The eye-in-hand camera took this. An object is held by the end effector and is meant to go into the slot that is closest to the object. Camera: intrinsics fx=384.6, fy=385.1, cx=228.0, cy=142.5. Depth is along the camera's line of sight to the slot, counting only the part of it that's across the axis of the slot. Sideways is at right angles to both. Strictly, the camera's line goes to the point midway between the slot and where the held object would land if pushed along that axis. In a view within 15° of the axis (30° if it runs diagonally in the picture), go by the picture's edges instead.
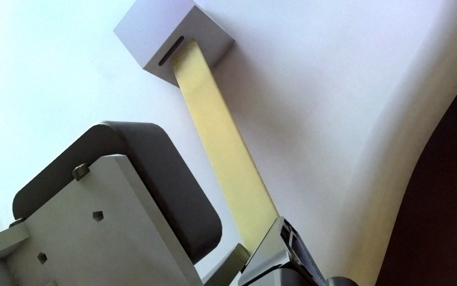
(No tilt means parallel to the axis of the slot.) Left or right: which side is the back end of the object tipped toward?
Left
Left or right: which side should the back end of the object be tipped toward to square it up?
Right
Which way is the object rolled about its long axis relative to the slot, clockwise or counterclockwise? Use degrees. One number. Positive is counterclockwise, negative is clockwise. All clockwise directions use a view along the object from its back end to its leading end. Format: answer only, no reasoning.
+5
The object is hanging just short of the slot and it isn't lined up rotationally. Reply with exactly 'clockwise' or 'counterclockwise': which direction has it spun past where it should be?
counterclockwise
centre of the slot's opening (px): (171, 51)
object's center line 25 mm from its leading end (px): (192, 74)
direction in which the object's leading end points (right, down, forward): [-0.36, -0.79, 0.50]
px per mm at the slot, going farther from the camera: 1.0
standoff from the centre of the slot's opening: 4.9 mm
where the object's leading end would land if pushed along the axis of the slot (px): (178, 46)
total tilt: 14 degrees
